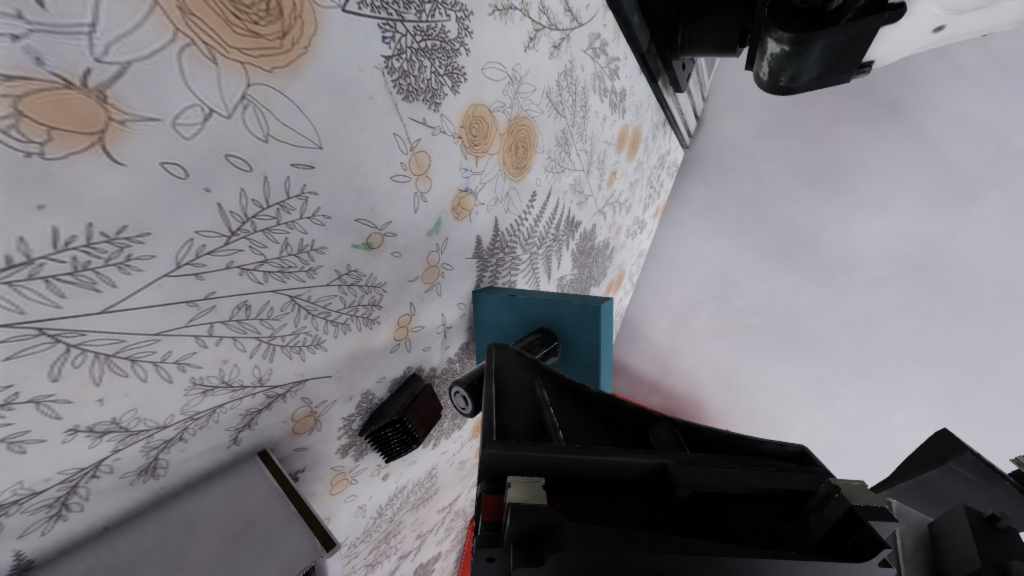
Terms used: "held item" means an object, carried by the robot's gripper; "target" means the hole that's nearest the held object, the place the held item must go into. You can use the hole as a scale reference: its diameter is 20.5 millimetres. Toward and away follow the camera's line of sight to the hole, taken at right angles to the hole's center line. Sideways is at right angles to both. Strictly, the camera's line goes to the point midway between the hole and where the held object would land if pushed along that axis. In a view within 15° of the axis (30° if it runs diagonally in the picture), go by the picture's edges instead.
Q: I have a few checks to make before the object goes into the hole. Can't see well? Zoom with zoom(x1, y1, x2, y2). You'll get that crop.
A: zoom(460, 270, 610, 420)
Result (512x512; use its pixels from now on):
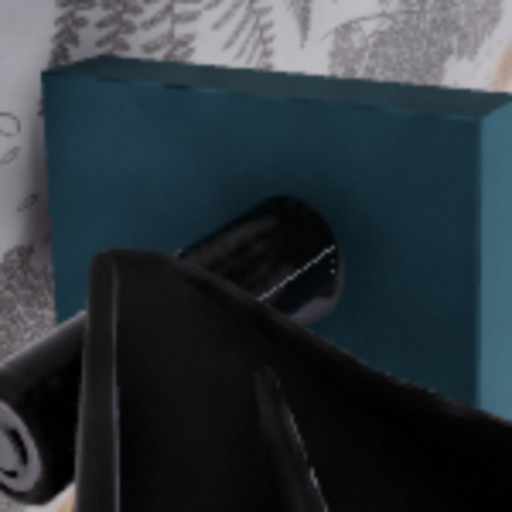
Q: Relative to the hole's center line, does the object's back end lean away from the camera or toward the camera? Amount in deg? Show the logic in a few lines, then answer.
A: If it were straight, the object would be seen about 35° from end-on
It's seen about 44° from end-on
Its back end leans 44 - 35 = 9° away from the camera, so its leading end points toward the camera
Final answer: away, 9°
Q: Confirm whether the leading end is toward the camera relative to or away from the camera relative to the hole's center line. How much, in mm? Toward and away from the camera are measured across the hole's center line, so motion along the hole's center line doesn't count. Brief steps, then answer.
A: Leading end at x=296, y=243, hole at x=286, y=261
Gap along the axis ≈ 3.9 mm
Pushed straight in, it lands at x=307, y=236
Its miss has a component of 31.0 px toward the camera
Scale that way ≈ 4.7 px/mm
Offset = 31.0 / 4.7 = 6.6 mm
Final answer: toward, 6.6 mm
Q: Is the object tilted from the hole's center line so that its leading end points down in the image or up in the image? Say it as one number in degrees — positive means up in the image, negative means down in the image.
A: 2
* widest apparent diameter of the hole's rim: 119 px
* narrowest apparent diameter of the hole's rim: 94 px
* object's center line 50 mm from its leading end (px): x=91, y=383
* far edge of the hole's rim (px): x=246, y=284
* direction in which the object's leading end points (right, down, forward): [0.64, -0.28, 0.71]
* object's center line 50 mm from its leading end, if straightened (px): x=113, y=352
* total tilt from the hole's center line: 9°
